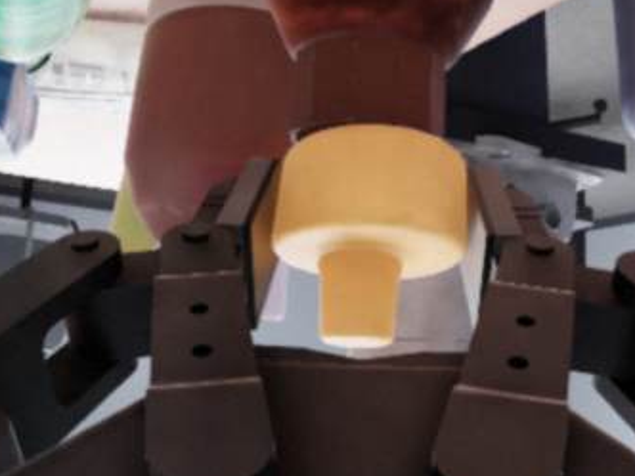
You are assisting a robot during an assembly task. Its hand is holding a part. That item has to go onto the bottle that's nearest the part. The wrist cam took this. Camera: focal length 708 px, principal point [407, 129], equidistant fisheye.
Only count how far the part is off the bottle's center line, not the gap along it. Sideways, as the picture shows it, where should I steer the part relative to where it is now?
Further left

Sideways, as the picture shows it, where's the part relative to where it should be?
Too far right

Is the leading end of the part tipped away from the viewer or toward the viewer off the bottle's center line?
away

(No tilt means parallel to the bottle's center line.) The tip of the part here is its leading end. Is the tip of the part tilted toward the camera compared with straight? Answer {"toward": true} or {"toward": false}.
{"toward": false}
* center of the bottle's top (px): [366, 141]
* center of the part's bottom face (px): [374, 164]
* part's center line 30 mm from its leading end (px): [370, 296]
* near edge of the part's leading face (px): [377, 121]
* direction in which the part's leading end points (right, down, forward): [0.01, -0.89, 0.46]
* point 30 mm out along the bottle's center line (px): [360, 274]
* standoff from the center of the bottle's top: 5.7 mm
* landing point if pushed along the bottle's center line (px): [376, 139]
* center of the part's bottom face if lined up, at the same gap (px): [364, 166]
